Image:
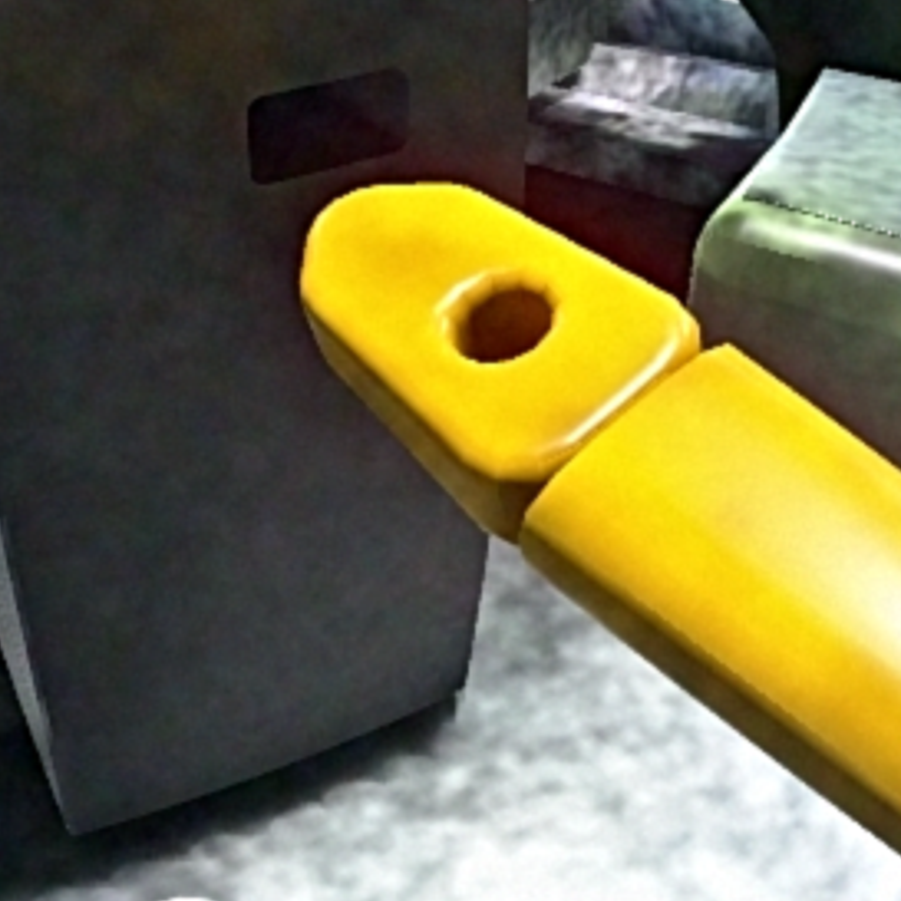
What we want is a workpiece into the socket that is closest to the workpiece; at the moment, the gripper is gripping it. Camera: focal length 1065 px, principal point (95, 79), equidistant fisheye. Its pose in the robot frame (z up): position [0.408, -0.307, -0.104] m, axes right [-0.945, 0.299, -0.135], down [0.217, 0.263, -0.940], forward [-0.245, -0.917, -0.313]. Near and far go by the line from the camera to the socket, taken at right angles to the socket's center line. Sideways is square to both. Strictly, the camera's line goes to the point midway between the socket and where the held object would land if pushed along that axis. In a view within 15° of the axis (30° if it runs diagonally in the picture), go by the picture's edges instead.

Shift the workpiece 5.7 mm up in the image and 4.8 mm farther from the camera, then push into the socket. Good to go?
Not yet. Roll the workpiece 19.2° clockwise, as seen from its rear end. Then make that move, and push it straight in.

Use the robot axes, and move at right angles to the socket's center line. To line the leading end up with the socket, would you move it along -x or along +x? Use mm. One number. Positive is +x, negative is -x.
-7.4

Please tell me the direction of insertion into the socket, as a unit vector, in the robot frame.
[0.00, -1.00, 0.00]

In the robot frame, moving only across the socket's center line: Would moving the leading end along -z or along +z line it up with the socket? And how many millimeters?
+z, 0.8 mm

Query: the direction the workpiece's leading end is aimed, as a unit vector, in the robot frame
[0.01, -1.00, 0.01]
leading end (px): (345, 234)
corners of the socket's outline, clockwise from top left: (245, 99), (407, 64), (408, 149), (250, 188)
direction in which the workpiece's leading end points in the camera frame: [-0.31, -0.27, 0.91]
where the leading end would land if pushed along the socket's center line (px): (247, 158)
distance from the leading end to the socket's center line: 7.5 mm
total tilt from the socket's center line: 0.9°
